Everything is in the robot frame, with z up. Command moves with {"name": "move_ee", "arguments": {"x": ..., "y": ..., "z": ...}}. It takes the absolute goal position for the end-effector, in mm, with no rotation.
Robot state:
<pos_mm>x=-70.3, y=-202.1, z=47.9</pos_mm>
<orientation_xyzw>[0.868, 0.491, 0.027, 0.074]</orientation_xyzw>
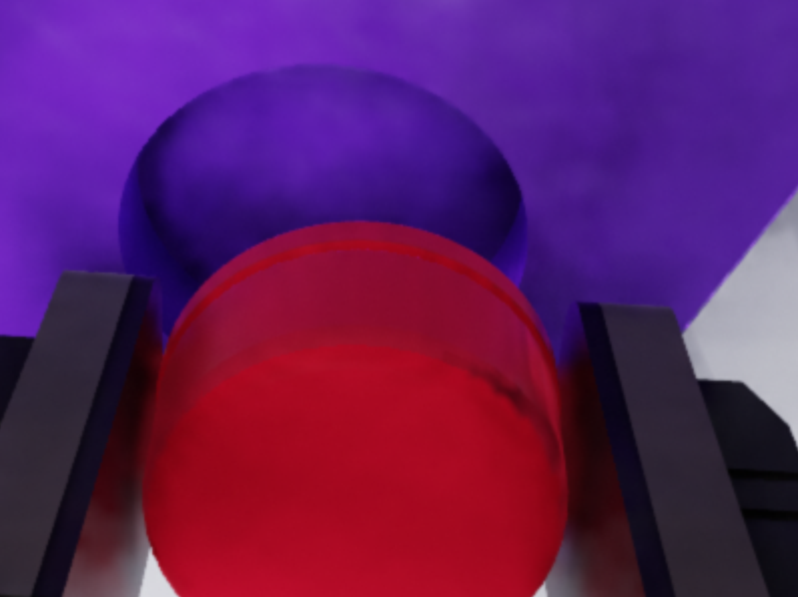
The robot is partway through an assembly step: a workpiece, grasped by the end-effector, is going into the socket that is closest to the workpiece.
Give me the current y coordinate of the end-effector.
-202.1 mm

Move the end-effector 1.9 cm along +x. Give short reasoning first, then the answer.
Now at x=-70.3, y=-202.1, z=47.9
Move by x=19.0, y=0.0, z=0.0
x: -70.3 + 19.0 = -51.3
y: -202.1 + 0.0 = -202.1
z: 47.9 + 0.0 = 47.9
Answer: {"name": "move_ee", "arguments": {"x": -51.3, "y": -202.1, "z": 47.9}}

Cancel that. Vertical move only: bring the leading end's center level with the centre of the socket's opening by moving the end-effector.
{"name": "move_ee", "arguments": {"x": -70.3, "y": -202.1, "z": 36.1}}
